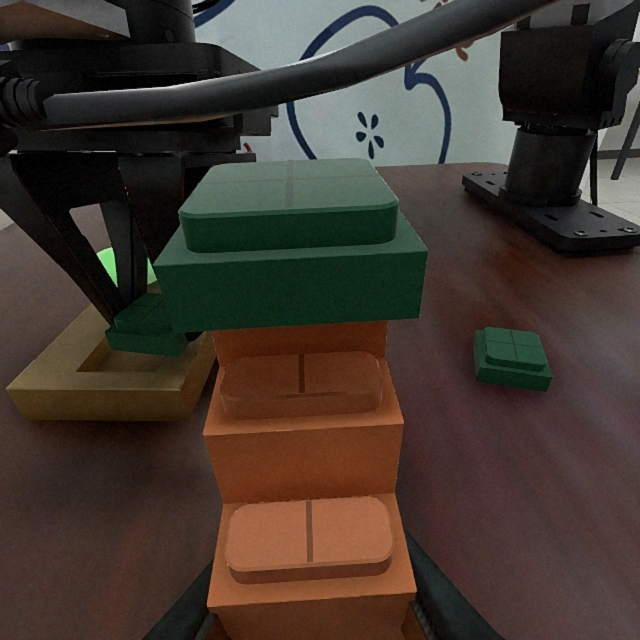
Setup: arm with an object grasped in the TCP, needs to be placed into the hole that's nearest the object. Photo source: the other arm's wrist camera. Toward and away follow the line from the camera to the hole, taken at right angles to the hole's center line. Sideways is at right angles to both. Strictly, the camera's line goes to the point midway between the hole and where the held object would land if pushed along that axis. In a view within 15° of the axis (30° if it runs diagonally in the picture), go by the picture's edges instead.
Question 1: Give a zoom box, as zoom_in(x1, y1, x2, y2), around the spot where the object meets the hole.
zoom_in(0, 160, 320, 480)
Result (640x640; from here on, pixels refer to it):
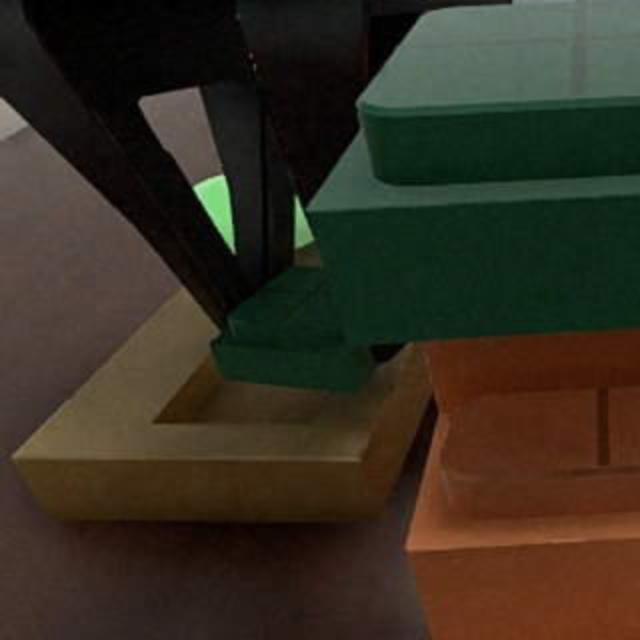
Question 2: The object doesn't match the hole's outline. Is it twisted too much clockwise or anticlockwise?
clockwise
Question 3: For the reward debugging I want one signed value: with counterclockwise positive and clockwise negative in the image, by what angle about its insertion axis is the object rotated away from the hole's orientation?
-8°
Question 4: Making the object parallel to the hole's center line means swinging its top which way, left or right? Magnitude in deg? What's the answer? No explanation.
2° left
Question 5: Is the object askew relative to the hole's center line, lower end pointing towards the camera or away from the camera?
Towards
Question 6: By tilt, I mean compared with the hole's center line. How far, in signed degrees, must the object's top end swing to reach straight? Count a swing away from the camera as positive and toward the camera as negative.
-3°
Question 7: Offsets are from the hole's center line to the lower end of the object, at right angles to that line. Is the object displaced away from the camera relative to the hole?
No
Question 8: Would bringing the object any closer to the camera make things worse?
Yes
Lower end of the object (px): (326, 347)
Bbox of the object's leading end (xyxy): [220, 308, 419, 394]
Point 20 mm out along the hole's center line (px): (239, 304)
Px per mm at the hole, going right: 4.6
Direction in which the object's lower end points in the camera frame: [0.02, 0.86, 0.51]
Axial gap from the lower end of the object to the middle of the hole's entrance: 10.8 mm
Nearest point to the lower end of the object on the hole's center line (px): (252, 337)
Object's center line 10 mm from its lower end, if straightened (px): (314, 311)
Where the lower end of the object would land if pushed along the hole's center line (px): (337, 384)
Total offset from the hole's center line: 19.7 mm
